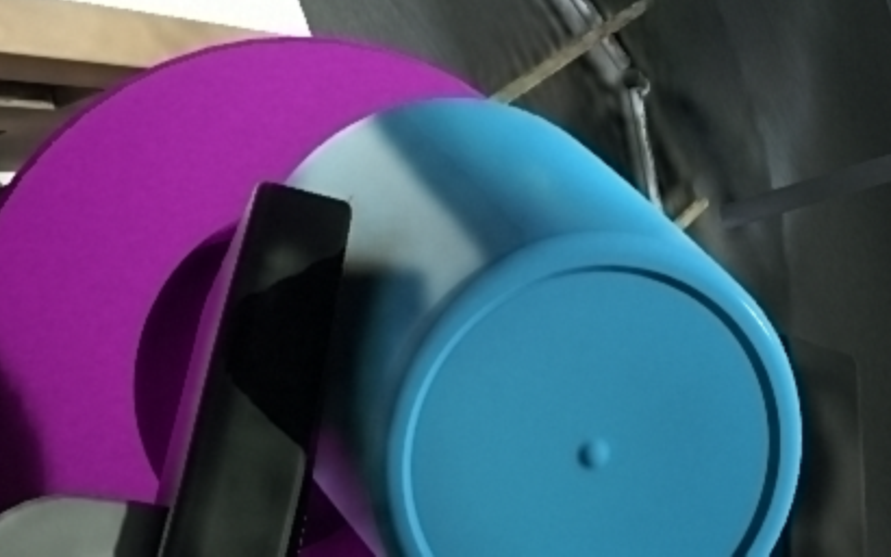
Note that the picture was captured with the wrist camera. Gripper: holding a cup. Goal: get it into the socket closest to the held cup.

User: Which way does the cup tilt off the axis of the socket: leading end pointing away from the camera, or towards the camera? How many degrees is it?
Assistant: 12° away
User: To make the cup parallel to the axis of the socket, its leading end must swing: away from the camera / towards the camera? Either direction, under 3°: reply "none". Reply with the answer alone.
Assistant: towards
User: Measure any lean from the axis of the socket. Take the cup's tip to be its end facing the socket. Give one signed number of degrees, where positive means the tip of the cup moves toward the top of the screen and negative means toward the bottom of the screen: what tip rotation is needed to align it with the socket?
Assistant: -14
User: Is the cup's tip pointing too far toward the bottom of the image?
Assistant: No
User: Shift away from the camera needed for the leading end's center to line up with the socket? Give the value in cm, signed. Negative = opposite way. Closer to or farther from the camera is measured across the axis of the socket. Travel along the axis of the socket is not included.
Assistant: -0.41
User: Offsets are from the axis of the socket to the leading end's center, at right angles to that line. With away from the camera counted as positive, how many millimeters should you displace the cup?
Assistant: -4.1 mm
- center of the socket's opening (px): [319, 380]
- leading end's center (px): [450, 303]
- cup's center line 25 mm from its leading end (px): [504, 360]
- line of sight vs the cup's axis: 15°
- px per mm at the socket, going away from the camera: 8.2
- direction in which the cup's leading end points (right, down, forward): [-0.25, -0.08, 0.96]
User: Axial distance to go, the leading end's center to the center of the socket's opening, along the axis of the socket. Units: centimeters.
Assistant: Hard to tell from nearly end-on: probably 3.00 to 5.00 cm. A look from the side would settle it.
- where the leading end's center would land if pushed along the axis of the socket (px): [343, 336]
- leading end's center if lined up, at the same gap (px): [422, 358]
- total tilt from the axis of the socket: 19°
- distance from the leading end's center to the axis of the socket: 0.61 cm
